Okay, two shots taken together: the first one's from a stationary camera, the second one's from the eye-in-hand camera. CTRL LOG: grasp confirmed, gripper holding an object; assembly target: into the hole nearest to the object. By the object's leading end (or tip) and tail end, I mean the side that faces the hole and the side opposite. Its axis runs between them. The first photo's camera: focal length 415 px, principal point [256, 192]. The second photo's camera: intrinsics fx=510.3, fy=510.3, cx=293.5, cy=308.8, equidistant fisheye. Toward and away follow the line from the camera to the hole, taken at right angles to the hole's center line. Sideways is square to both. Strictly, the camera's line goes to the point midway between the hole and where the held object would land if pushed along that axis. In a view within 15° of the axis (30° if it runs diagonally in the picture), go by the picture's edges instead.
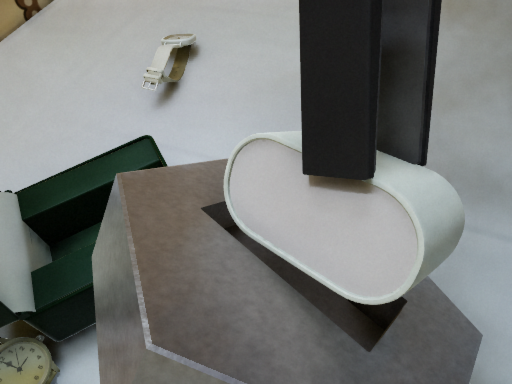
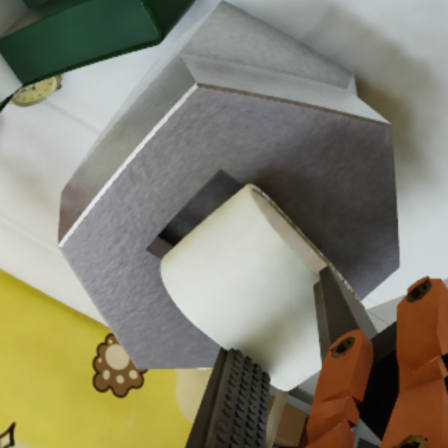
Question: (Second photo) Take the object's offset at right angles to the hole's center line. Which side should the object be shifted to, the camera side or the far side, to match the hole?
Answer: The camera side, 3.4 mm.
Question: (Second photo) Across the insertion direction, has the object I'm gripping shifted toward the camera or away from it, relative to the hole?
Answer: It has shifted away from the camera.
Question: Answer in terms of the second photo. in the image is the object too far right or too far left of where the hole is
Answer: too far right
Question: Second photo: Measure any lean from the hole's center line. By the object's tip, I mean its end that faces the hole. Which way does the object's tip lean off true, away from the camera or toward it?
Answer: Away
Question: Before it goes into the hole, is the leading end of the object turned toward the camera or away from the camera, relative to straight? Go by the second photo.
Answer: away
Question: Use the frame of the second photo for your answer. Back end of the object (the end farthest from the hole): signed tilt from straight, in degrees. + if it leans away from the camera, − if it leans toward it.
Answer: -9.8°
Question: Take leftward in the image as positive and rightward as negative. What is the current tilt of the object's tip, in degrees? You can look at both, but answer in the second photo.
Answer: -5.1°
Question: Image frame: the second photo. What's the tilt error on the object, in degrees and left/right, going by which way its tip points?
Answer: 5.1° right
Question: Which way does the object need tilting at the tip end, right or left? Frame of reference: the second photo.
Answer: Left
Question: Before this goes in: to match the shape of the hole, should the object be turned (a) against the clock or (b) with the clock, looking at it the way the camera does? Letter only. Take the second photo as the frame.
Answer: a
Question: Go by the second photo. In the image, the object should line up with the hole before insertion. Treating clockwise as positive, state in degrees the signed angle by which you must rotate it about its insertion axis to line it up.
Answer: -5.1°
